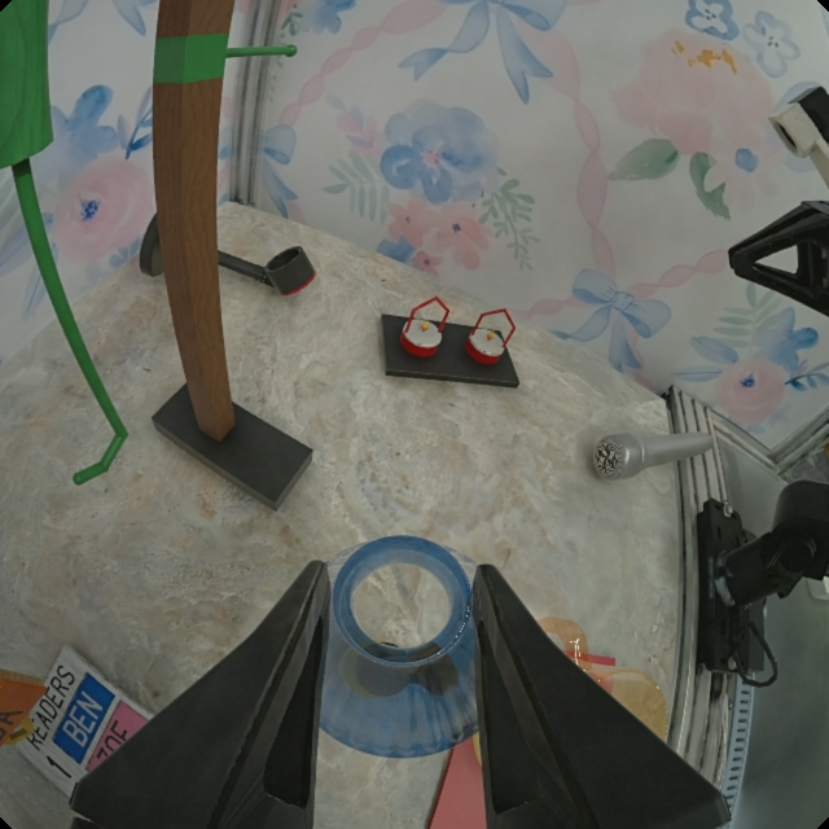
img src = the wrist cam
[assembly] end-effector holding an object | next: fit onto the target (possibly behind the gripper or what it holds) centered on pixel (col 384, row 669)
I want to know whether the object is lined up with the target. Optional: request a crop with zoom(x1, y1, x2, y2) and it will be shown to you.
zoom(280, 419, 690, 829)
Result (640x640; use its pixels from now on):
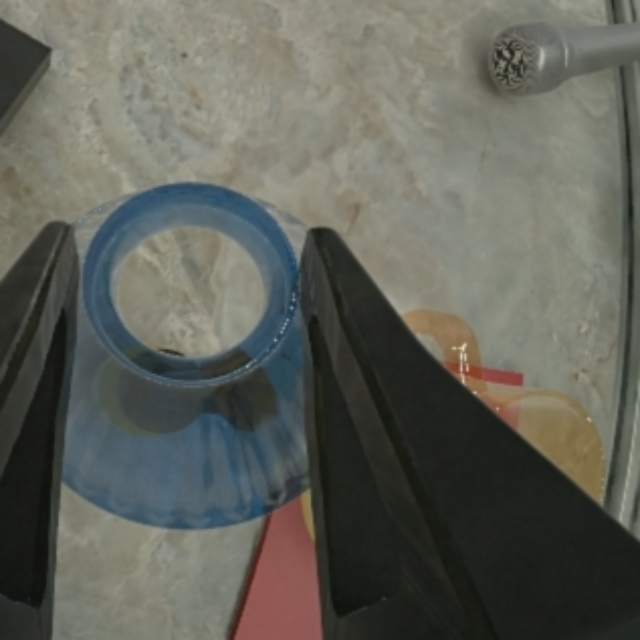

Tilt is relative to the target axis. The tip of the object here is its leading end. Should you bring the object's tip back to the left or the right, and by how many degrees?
The left, 14°

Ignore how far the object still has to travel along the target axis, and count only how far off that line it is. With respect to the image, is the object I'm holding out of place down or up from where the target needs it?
up

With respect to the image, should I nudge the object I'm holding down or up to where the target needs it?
down

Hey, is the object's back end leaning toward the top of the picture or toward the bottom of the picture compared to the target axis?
up
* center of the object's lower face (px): (188, 351)
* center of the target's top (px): (163, 391)
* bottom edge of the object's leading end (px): (187, 529)
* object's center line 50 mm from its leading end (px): (189, 316)
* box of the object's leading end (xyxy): [5, 187, 370, 528]

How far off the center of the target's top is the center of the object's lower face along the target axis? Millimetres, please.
Can't tell exactly from nearly end-on: about 32 to 54 mm. A look from the side would help.
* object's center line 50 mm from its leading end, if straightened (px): (252, 334)
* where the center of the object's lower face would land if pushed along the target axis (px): (157, 359)
